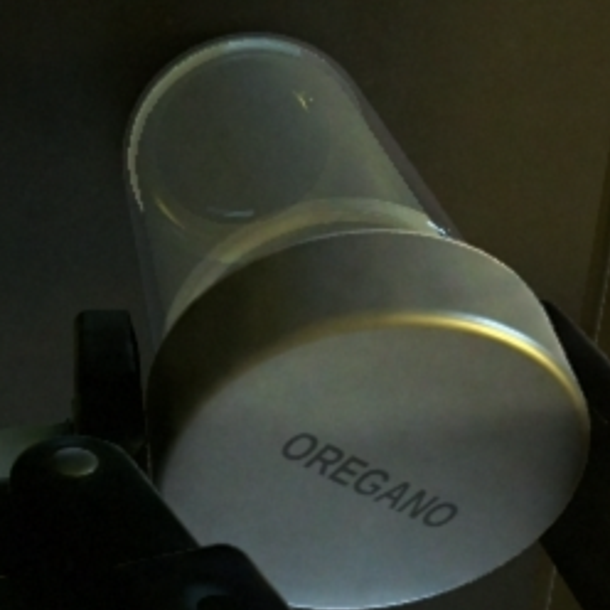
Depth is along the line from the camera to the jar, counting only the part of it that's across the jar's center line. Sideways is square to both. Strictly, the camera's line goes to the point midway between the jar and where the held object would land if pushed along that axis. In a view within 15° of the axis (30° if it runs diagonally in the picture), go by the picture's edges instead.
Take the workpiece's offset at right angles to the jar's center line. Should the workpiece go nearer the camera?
No
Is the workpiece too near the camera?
Yes
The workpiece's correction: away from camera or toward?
Away from the camera.
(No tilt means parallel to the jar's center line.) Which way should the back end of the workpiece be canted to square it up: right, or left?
It should be canted right.
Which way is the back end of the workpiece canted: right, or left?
It's canted left.
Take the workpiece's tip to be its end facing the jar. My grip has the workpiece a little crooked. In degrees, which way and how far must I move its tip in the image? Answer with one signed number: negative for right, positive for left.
6°
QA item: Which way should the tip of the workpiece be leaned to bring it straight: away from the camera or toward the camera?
The tip should be leaned 11° away from the camera.
